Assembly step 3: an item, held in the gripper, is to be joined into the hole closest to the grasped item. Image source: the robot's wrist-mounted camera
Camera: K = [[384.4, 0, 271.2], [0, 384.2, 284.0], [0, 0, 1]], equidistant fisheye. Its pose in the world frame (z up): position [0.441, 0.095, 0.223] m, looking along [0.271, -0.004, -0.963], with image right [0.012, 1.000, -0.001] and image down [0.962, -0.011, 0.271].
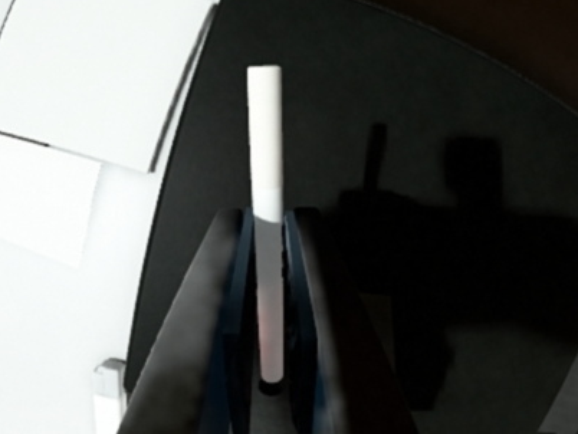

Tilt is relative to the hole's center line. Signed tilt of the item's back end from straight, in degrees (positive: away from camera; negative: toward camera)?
+4°
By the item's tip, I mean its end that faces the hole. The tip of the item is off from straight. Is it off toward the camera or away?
toward
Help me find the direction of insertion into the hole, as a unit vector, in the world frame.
[0.92, 0.00, -0.38]
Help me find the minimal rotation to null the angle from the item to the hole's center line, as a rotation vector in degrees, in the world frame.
[0, 4, 0]
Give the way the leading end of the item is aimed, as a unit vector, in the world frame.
[0.95, 0.01, -0.33]
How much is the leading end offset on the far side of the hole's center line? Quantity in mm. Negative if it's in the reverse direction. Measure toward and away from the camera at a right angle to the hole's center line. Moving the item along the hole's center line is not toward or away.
2.2
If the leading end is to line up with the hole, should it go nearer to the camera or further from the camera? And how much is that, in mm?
2.2 mm nearer
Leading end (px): [272, 375]
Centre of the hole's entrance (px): [271, 385]
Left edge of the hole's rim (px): [258, 385]
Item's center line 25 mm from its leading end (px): [270, 314]
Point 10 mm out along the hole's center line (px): [270, 365]
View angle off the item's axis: 42°
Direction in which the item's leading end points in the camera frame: [0.02, 0.82, 0.57]
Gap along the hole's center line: 2.3 mm
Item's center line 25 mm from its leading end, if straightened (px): [271, 318]
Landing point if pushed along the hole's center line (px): [272, 380]
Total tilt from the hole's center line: 4°
